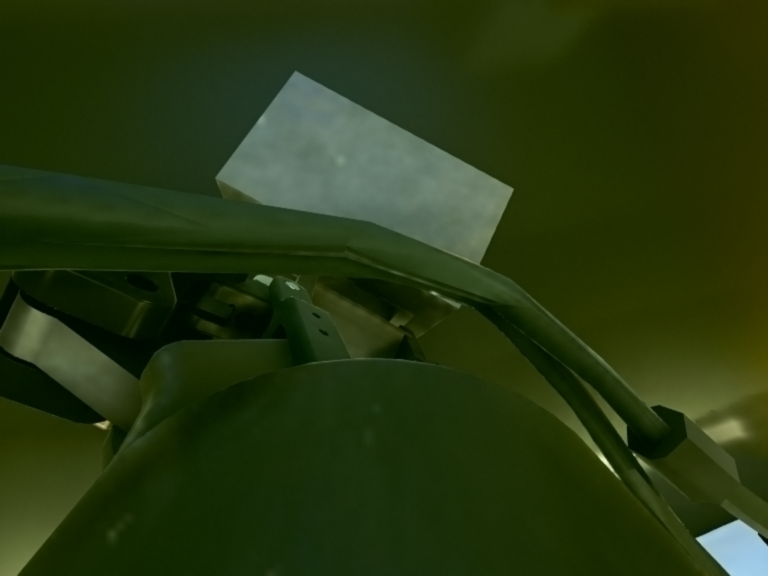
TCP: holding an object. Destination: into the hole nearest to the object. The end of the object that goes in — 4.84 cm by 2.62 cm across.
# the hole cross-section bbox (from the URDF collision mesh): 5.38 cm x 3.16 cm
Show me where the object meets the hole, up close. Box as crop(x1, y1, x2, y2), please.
crop(200, 130, 540, 470)
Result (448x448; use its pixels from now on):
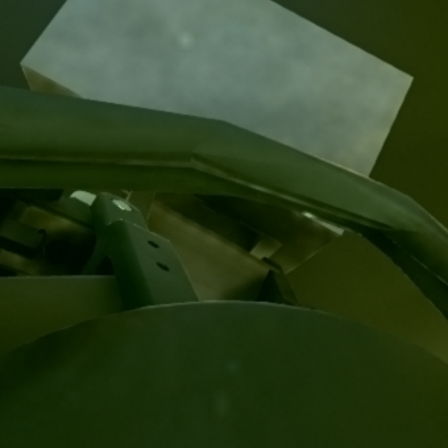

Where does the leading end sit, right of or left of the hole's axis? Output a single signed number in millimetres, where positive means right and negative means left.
9.7

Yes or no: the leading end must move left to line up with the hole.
Yes

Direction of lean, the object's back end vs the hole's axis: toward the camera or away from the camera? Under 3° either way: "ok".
Toward

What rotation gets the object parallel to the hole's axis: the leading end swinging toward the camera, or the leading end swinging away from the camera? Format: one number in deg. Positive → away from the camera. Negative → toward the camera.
-4

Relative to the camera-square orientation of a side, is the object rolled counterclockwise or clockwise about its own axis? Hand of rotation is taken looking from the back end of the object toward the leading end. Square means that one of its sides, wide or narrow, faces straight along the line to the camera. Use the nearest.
Clockwise

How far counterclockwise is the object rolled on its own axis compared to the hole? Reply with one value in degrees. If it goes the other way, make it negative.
-11

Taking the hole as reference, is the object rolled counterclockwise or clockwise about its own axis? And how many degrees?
Clockwise, 11°

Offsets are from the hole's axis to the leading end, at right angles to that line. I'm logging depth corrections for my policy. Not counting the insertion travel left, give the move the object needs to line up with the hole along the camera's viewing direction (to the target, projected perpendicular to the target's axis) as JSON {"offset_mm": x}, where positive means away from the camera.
{"offset_mm": 17.8}

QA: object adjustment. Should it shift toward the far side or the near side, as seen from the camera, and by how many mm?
Far side, 17.8 mm

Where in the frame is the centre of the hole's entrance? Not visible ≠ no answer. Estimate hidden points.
(186, 210)

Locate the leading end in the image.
(204, 239)

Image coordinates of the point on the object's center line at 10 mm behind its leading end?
(190, 266)

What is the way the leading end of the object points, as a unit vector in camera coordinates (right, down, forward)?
[0.42, -0.83, 0.38]

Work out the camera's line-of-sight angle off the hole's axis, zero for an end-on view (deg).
75°

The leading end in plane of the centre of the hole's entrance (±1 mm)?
No

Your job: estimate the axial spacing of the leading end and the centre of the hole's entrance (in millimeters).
10.3 mm

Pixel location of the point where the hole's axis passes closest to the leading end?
(172, 235)

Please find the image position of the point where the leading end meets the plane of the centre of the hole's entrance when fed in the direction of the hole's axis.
(219, 211)

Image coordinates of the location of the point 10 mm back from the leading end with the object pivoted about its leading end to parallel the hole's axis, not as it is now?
(189, 267)
